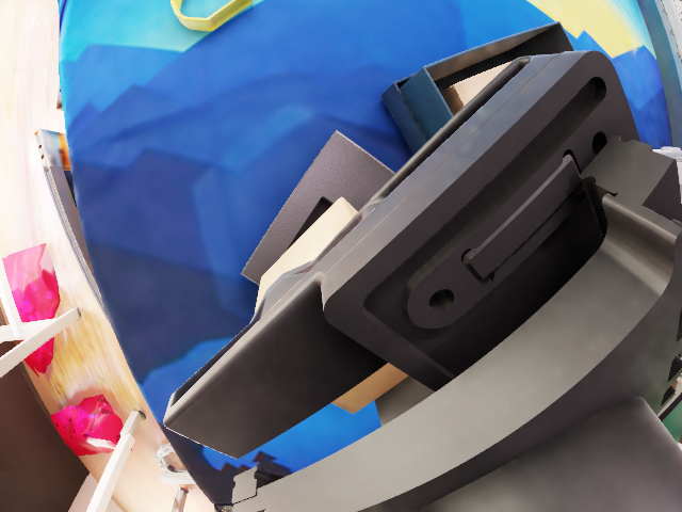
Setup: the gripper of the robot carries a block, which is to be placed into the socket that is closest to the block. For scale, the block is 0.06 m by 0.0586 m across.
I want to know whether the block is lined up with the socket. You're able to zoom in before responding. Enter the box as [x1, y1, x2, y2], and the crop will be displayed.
[190, 80, 480, 370]
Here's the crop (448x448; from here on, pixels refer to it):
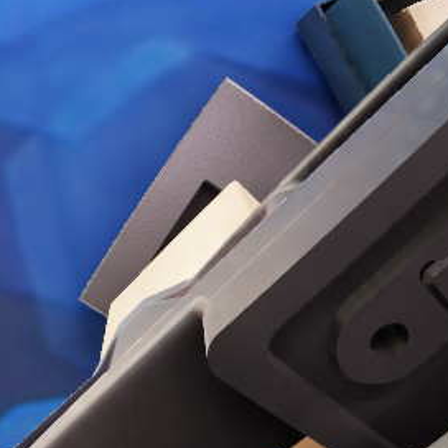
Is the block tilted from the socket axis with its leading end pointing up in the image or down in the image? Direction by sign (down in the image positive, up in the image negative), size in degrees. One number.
-14
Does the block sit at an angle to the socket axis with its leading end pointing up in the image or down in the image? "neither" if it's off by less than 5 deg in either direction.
Up
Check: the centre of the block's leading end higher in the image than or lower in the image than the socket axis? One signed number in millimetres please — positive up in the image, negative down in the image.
3.2
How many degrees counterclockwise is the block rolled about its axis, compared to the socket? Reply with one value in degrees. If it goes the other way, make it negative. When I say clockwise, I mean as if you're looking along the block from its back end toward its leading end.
-9
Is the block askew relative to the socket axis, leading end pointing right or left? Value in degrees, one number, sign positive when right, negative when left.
1
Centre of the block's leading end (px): (231, 297)
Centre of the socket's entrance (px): (223, 277)
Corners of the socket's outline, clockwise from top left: (205, 178), (317, 256), (239, 368), (125, 299)
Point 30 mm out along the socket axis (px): (233, 294)
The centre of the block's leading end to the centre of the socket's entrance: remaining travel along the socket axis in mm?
Unclear from nearly end-on: about 40 to 63 mm. A look from the side would settle it.
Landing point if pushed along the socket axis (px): (215, 270)
